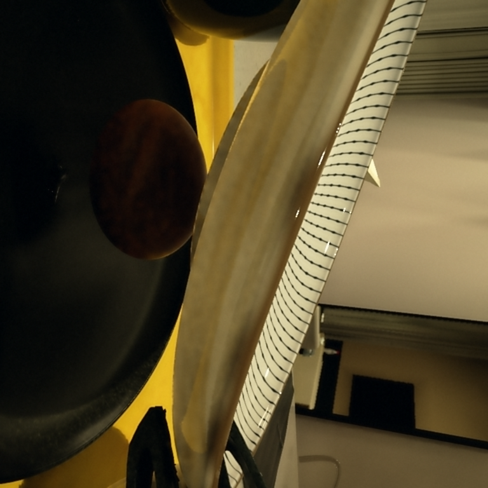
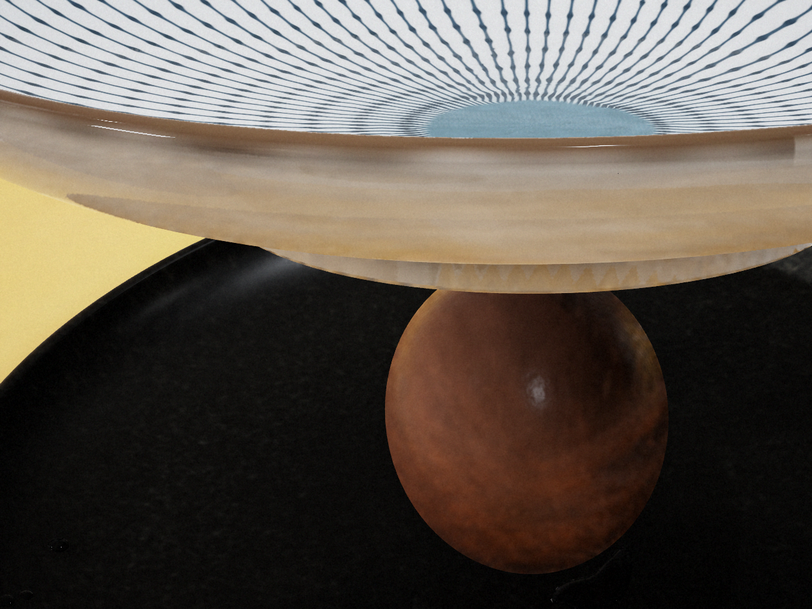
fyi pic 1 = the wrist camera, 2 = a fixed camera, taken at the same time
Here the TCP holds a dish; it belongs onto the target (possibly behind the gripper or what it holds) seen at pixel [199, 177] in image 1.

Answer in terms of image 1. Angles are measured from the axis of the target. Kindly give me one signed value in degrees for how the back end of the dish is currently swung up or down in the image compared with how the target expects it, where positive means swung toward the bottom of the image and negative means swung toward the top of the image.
+16.7°

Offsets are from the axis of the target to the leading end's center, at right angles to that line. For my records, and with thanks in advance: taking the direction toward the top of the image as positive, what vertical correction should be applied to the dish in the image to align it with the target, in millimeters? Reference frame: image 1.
+0.7 mm

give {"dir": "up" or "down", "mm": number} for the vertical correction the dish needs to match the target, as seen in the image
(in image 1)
{"dir": "up", "mm": 0.7}

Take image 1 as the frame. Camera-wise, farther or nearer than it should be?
Nearer

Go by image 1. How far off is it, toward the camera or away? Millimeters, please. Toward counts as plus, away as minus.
+2.0 mm

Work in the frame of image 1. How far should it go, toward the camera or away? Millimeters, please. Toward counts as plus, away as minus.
-2.0 mm
